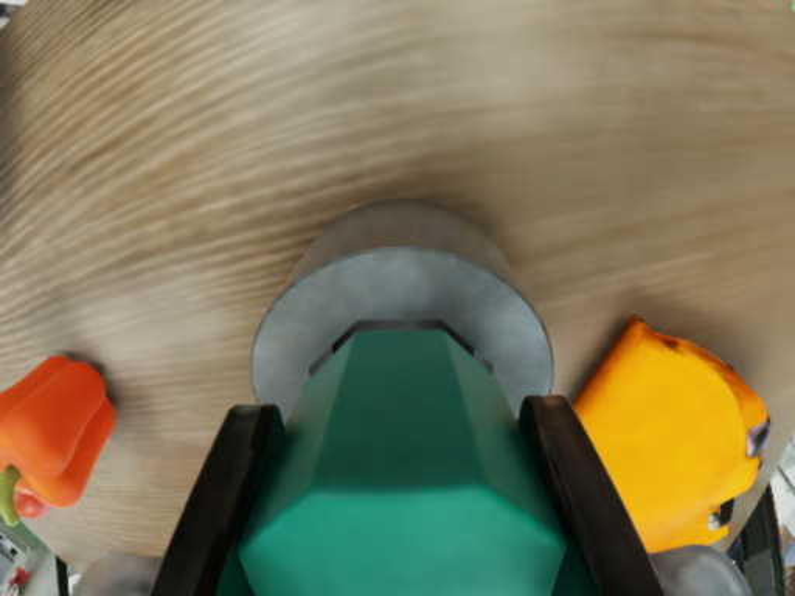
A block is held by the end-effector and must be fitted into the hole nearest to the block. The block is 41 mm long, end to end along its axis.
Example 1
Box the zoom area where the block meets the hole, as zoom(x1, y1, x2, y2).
zoom(220, 146, 670, 596)
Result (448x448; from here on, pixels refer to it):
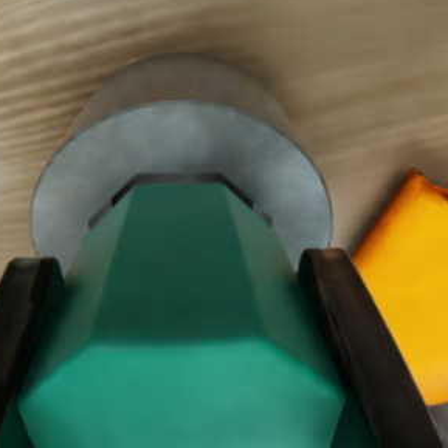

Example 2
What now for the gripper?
Swing the block's rear end 10.2° farther from the camera, pivoting on its leading end. Shift the block 2 mm farther from the camera. Then guide it straight in.
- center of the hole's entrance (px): [180, 250]
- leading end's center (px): [180, 271]
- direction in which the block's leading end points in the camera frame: [0.01, -0.27, 0.96]
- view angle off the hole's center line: 39.7°
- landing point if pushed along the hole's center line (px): [181, 244]
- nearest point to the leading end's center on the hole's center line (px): [179, 277]
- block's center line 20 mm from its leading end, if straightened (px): [179, 356]
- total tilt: 10.2°
